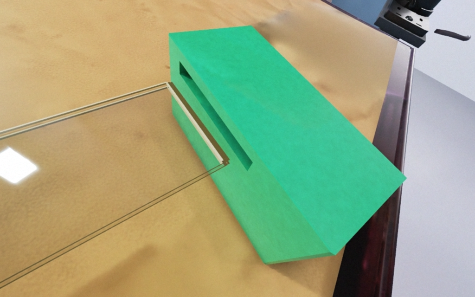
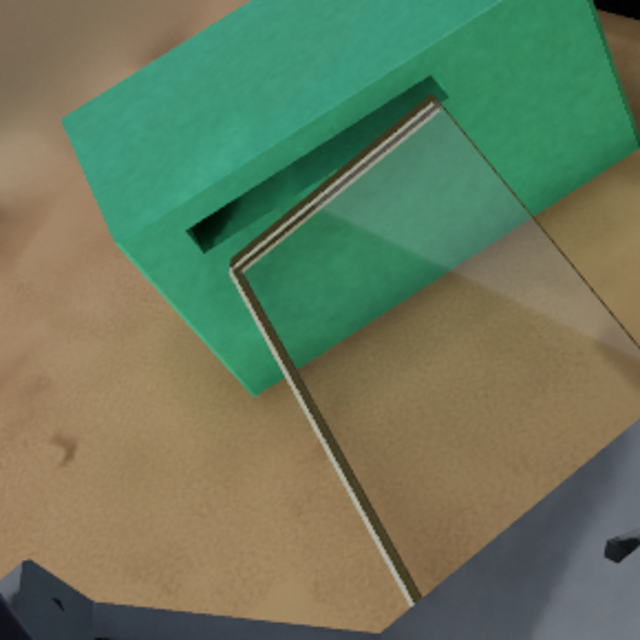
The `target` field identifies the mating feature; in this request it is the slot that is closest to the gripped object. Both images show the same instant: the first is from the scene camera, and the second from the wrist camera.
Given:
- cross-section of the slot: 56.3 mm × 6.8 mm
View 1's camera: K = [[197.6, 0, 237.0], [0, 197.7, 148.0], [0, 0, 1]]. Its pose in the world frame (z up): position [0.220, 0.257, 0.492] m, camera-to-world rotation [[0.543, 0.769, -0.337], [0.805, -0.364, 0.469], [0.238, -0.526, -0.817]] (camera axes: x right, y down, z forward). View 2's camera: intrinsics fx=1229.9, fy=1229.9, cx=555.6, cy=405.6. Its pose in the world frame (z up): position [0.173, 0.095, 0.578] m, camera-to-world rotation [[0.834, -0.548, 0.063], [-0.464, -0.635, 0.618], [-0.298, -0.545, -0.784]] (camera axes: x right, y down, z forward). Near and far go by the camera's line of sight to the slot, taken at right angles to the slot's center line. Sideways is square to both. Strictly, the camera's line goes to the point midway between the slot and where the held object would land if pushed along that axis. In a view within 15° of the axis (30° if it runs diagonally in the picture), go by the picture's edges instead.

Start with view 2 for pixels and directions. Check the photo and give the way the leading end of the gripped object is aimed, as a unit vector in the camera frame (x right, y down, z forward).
[-0.49, -0.69, 0.53]

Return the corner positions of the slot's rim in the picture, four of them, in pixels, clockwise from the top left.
[185, 230], [436, 71], [449, 97], [204, 253]

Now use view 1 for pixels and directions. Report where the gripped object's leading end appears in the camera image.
[197, 115]

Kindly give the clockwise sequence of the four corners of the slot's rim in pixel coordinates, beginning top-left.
[179, 60], [252, 162], [247, 171], [179, 73]

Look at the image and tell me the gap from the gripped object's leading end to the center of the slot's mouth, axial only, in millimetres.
5.7 mm

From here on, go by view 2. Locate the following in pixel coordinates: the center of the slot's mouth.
[319, 162]

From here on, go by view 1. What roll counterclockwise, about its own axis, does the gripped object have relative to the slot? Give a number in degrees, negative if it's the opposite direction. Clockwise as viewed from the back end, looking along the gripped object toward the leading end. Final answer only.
11

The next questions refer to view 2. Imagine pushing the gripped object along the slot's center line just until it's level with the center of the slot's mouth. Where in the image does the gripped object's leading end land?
[319, 163]

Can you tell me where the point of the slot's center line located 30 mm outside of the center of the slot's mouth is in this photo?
[378, 250]

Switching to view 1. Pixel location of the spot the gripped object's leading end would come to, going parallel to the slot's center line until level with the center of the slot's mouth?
[210, 111]

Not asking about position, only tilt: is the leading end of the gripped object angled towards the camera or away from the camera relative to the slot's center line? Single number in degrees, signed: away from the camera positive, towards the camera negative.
-5

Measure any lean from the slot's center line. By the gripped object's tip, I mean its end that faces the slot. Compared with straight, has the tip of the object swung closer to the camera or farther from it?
closer

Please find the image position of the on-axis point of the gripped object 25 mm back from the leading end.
[132, 141]

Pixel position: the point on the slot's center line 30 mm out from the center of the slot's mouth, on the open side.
[132, 136]

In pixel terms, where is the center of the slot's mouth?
[210, 111]

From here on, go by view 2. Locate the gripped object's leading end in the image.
[330, 179]

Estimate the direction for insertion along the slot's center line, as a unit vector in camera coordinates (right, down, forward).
[-0.46, -0.63, 0.62]

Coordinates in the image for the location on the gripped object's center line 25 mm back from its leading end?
[385, 262]

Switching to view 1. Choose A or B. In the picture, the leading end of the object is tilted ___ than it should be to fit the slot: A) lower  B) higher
B

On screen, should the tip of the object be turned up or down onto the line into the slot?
down

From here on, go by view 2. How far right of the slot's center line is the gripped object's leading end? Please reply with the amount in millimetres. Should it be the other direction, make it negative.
-0.1

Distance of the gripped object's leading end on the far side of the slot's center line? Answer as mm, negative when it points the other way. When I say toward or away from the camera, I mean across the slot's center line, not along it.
0.2
